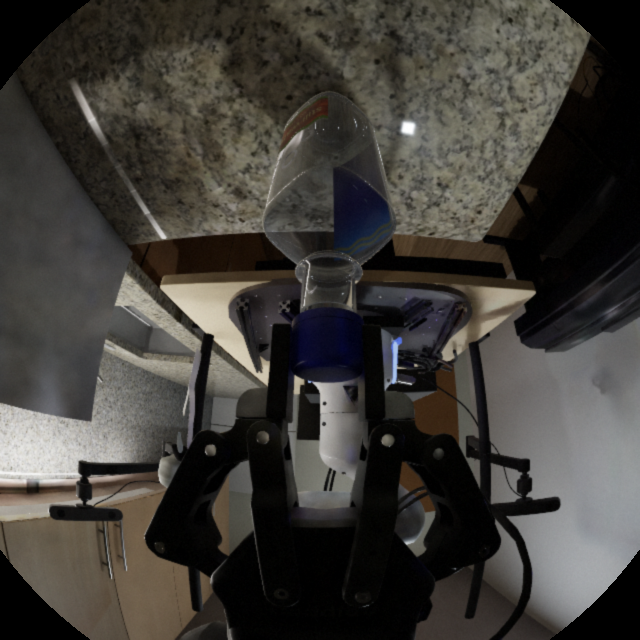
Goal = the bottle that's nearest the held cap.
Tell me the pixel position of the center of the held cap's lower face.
[328, 324]
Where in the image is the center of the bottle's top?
[328, 313]
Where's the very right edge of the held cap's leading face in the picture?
[363, 324]
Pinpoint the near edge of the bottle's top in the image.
[328, 300]
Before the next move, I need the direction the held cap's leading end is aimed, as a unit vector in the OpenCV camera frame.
[0.02, -0.89, 0.46]
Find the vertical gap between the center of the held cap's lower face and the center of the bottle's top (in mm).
6.8 mm
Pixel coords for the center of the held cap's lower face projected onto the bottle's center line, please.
[328, 327]
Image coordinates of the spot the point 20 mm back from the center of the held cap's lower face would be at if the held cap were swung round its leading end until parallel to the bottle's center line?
[327, 371]
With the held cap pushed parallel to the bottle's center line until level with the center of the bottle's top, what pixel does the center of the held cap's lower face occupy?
[328, 310]
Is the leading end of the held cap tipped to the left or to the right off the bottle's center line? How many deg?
Left, 1°
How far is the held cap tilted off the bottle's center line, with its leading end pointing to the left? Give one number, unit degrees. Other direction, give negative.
+1
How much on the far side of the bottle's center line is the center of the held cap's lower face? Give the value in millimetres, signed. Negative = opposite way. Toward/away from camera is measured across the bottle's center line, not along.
-3.4
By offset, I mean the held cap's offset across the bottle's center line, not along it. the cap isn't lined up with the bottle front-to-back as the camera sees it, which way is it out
forward, toward the camera
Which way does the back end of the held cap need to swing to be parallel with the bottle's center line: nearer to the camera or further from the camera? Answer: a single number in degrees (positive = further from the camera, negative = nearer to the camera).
+4
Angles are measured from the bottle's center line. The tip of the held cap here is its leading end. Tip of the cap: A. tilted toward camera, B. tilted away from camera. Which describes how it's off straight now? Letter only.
B
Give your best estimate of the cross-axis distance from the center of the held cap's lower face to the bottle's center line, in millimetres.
3.4 mm
